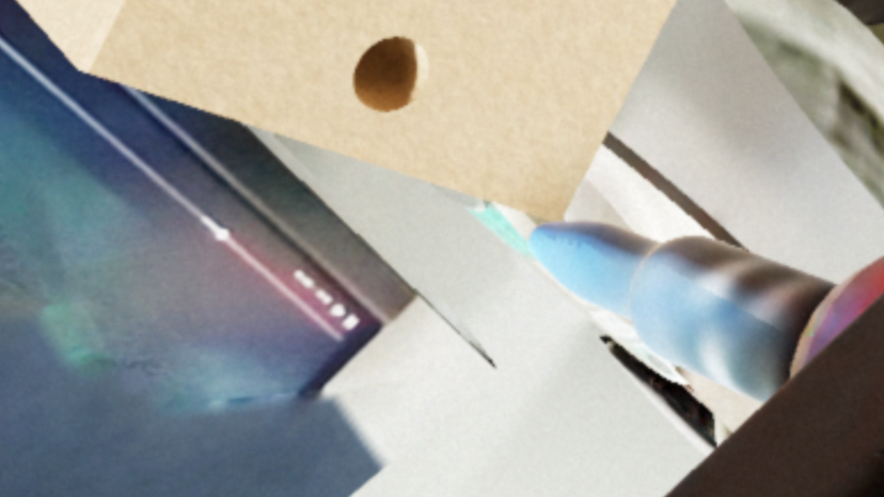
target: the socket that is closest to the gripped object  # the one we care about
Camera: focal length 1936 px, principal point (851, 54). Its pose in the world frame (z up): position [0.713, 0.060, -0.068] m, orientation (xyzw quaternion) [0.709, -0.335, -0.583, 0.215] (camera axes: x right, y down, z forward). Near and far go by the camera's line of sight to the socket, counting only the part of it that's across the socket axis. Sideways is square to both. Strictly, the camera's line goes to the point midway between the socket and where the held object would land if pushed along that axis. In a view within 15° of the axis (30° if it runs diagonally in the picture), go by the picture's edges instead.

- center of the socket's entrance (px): (391, 74)
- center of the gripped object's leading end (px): (537, 237)
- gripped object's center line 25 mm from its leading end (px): (775, 333)
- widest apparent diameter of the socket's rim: 82 px
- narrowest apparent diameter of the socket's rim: 69 px
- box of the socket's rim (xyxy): [353, 36, 428, 112]
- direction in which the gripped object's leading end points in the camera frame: [-0.70, -0.17, 0.70]
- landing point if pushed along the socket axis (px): (383, 103)

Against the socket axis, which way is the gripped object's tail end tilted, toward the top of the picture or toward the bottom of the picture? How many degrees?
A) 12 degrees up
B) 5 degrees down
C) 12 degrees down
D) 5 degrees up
A

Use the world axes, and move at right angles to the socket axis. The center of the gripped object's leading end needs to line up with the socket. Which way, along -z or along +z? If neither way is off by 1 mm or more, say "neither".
-z

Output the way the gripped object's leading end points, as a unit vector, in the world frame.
[-0.71, 0.68, 0.20]

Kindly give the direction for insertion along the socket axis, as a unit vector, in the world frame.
[-0.67, 0.74, 0.00]
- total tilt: 12 degrees
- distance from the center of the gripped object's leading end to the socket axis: 2.5 mm
